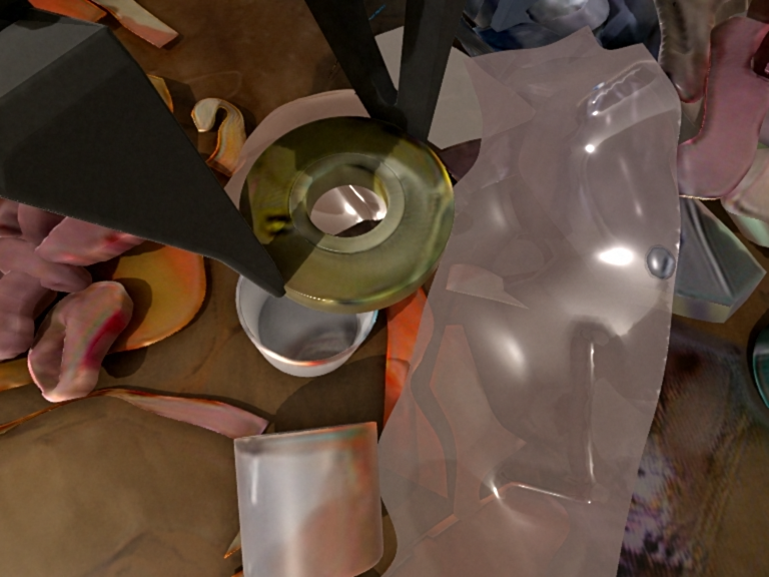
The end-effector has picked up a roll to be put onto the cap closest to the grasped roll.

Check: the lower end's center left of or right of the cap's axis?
Right
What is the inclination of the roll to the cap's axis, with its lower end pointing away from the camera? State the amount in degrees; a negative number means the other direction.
-1
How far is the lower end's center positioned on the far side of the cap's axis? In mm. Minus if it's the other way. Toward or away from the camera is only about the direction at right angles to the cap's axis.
+18.2
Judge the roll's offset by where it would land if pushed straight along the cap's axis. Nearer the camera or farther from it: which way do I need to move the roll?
Nearer the camera.
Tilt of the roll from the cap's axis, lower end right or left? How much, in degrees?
Right, 9 degrees
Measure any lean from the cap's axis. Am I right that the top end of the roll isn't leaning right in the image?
Yes
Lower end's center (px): [349, 218]
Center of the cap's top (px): [309, 294]
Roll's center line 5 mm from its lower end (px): [348, 209]
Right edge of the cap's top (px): [380, 302]
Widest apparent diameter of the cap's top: 144 px
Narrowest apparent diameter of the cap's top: 133 px
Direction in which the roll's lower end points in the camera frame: [-0.01, 0.36, 0.93]
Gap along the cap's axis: 17.7 mm
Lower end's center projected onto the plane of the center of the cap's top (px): [344, 244]
